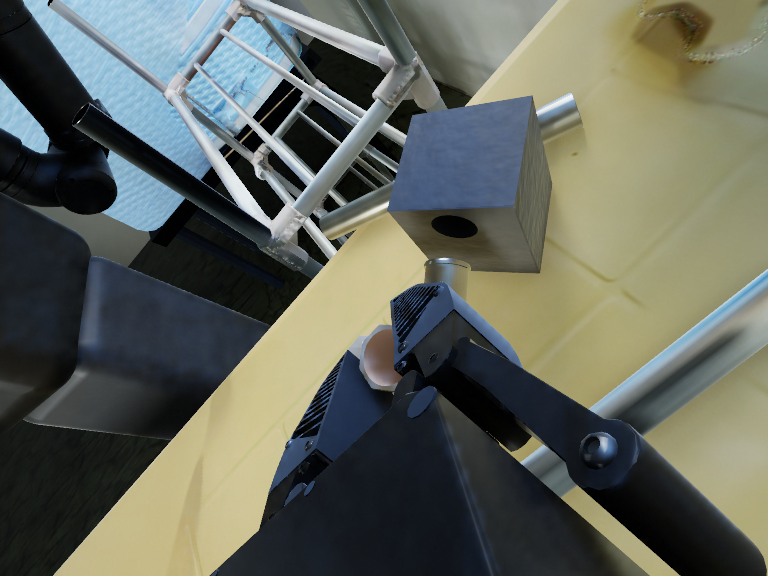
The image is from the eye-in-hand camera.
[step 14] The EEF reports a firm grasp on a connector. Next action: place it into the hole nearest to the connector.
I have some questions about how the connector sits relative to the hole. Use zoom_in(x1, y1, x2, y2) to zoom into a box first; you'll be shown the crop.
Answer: zoom_in(410, 190, 520, 300)
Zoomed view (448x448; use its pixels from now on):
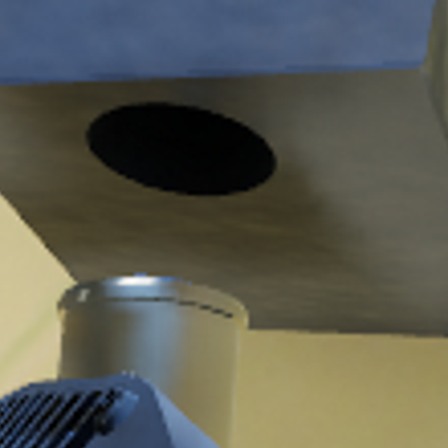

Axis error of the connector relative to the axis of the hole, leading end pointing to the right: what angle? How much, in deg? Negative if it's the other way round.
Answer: -7

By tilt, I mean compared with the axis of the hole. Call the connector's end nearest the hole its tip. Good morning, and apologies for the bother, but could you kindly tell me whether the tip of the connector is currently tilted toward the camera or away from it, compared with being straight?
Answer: Toward

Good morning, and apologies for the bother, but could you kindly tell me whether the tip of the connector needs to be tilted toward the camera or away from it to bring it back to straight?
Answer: Away

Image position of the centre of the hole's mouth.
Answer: [180, 151]

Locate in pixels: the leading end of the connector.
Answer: [154, 284]

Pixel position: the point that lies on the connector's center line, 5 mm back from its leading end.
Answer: [150, 324]

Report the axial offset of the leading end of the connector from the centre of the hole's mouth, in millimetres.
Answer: 18.6 mm

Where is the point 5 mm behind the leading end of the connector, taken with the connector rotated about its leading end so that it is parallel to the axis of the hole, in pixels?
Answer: [146, 322]

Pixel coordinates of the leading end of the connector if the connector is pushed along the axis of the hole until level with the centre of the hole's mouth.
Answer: [182, 149]
